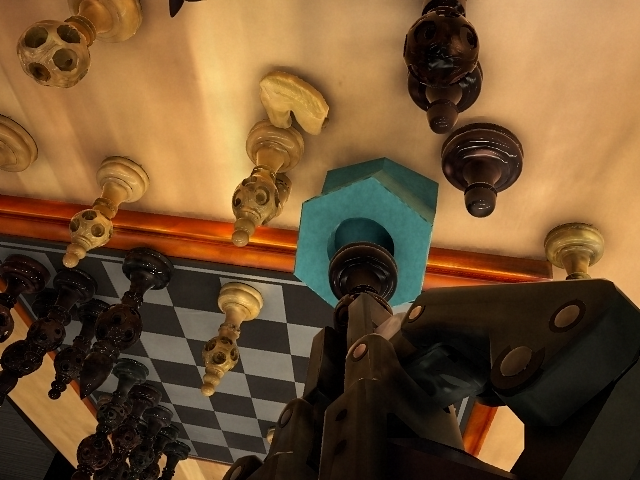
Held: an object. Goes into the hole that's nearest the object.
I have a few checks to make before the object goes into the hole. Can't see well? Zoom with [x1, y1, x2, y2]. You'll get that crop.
[300, 190, 440, 330]
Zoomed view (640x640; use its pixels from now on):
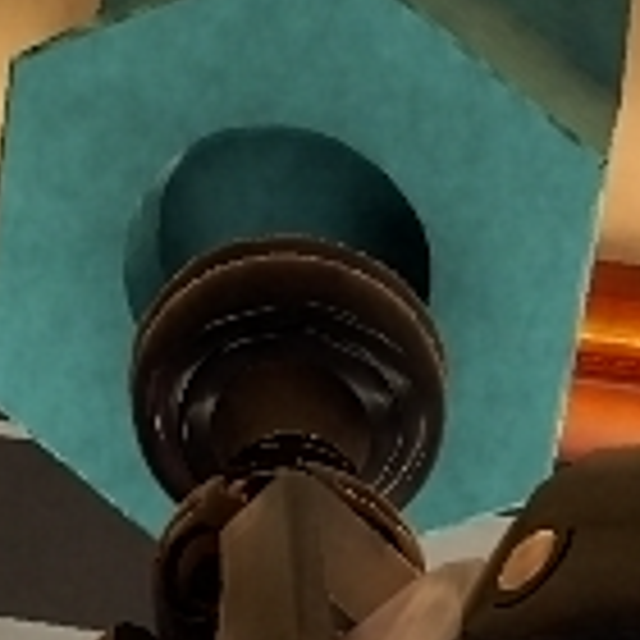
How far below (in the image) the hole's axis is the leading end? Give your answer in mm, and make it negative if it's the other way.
5.7
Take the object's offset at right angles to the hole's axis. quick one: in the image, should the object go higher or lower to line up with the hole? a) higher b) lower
a
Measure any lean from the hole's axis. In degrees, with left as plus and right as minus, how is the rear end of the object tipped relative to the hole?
-9°
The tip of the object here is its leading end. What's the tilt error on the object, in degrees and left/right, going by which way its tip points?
9° left
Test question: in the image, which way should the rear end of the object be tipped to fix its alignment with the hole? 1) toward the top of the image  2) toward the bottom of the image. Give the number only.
1
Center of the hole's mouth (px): [275, 277]
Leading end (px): [287, 378]
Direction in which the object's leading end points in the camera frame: [0.07, -0.34, 0.94]
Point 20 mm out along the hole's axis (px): [238, 326]
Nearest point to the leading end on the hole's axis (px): [247, 314]
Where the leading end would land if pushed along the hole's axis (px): [313, 338]
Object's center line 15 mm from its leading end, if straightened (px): [259, 422]
